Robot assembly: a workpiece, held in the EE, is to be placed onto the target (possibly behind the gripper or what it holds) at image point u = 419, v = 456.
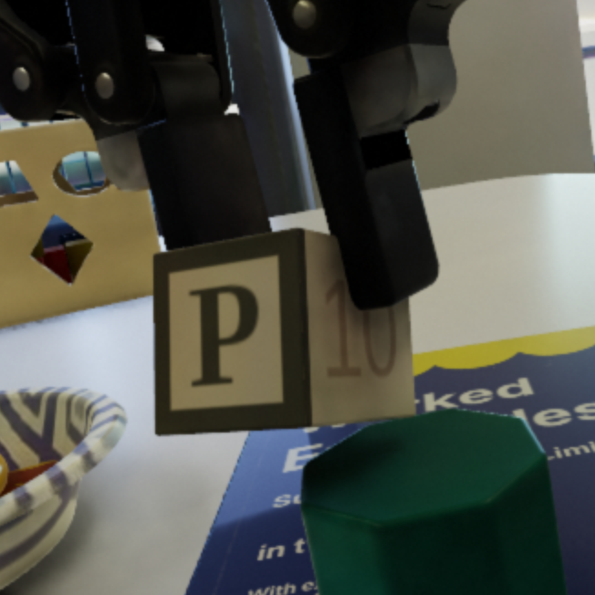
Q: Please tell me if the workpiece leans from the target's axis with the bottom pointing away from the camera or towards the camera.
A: Towards
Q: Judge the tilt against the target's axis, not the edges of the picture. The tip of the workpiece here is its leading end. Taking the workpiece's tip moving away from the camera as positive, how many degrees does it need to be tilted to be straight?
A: 20.8°
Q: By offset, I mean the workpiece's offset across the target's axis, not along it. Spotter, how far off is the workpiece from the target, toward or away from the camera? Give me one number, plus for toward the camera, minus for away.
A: -4.7 mm
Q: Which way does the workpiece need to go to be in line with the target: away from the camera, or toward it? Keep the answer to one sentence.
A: It needs to go toward the camera.
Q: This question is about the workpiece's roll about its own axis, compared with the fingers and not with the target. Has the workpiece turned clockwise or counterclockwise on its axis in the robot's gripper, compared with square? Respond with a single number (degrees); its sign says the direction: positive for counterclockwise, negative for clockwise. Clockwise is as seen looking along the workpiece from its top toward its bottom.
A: -0.3
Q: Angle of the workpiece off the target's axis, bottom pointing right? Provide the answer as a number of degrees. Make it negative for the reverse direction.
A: -7.9
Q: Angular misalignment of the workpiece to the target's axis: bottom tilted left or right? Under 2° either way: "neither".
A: Left
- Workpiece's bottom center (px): [291, 426]
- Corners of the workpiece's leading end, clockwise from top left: [152, 436], [280, 424], [417, 417], [306, 428]
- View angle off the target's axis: 65.1°
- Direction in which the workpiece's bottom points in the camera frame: [0.07, 0.98, -0.17]
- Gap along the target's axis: 0.78 cm
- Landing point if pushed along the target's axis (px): [300, 470]
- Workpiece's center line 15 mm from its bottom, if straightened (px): [274, 338]
